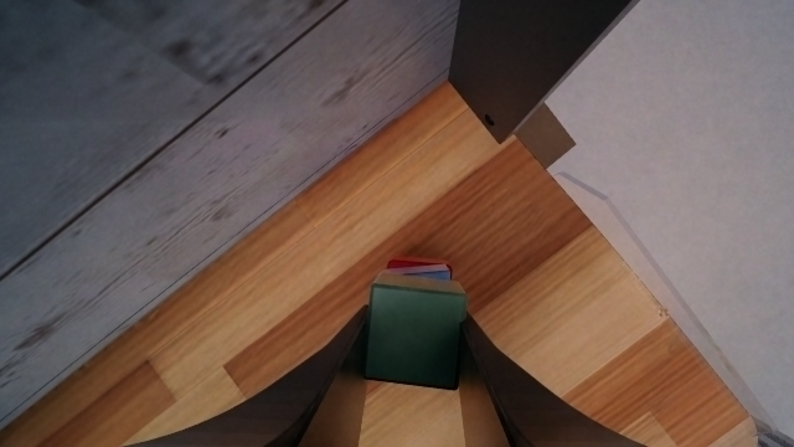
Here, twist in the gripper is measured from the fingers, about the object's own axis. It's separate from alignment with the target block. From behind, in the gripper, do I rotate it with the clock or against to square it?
against
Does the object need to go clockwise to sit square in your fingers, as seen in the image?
No
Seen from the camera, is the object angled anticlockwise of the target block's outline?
No
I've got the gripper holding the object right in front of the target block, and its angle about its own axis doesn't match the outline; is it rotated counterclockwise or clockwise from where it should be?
It's rotated 11° clockwise from where it should be.
